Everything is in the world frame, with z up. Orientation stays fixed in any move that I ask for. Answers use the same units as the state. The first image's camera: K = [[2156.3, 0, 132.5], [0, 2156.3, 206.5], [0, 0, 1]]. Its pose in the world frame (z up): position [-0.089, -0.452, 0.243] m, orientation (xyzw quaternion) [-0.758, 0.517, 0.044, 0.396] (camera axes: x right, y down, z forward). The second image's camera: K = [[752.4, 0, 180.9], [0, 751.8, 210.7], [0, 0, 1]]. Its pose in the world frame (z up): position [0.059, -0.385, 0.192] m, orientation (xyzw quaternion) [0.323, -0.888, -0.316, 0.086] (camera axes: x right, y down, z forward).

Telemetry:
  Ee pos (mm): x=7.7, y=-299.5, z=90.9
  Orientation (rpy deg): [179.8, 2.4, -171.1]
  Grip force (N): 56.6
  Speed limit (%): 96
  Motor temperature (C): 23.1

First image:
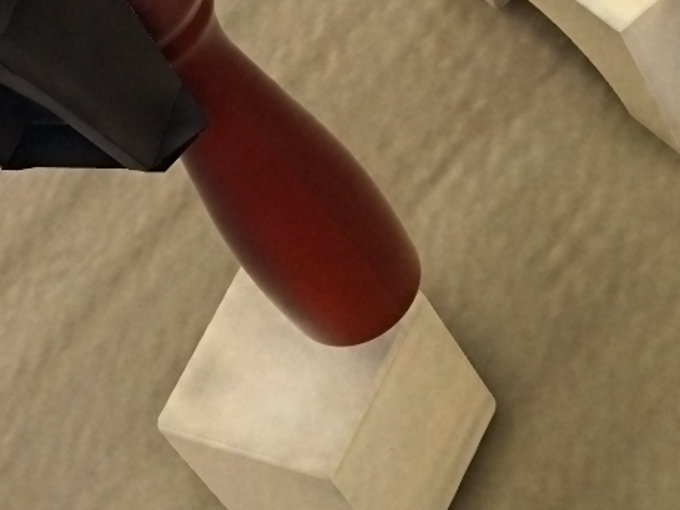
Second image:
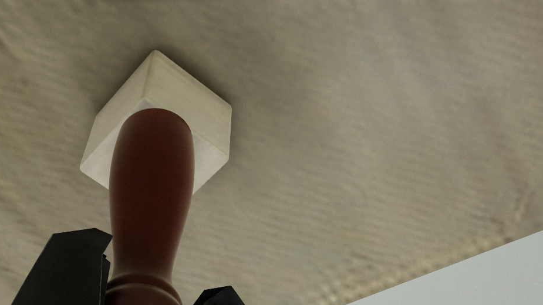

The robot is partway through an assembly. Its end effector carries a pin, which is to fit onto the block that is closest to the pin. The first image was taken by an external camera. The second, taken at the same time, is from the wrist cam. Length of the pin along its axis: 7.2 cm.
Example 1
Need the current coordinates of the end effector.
x=7.7, y=-299.5, z=90.9
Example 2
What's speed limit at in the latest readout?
96%
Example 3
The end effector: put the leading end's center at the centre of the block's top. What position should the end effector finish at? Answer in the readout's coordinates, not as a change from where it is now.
x=0.0, y=-287.2, z=81.8
